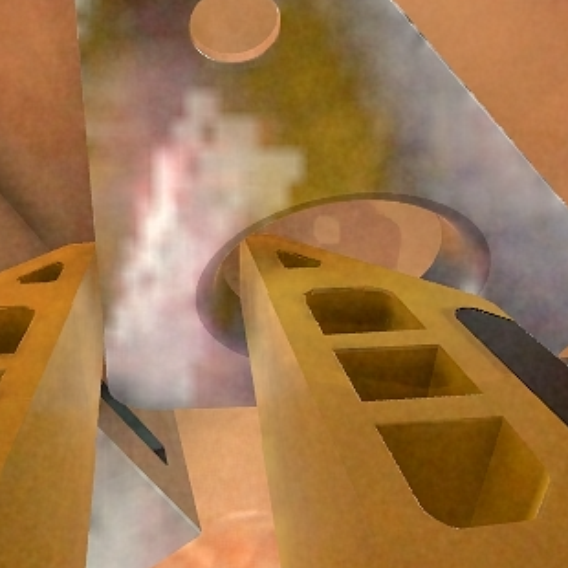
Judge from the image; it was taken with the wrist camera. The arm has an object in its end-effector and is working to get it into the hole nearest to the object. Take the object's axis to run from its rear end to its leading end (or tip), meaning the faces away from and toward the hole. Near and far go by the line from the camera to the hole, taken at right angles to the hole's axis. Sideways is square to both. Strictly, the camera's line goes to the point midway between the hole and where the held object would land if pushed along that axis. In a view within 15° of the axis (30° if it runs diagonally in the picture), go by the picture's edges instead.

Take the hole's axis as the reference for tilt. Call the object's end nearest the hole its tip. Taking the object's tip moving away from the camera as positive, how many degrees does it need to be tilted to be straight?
-24°
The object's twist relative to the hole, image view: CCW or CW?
CCW
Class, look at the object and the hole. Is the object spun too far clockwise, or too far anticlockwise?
anticlockwise
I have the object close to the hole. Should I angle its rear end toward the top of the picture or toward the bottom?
Top
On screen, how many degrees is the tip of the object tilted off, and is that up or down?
4°, up
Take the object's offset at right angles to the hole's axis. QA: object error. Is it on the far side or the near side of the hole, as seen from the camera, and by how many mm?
Near side, 5 mm
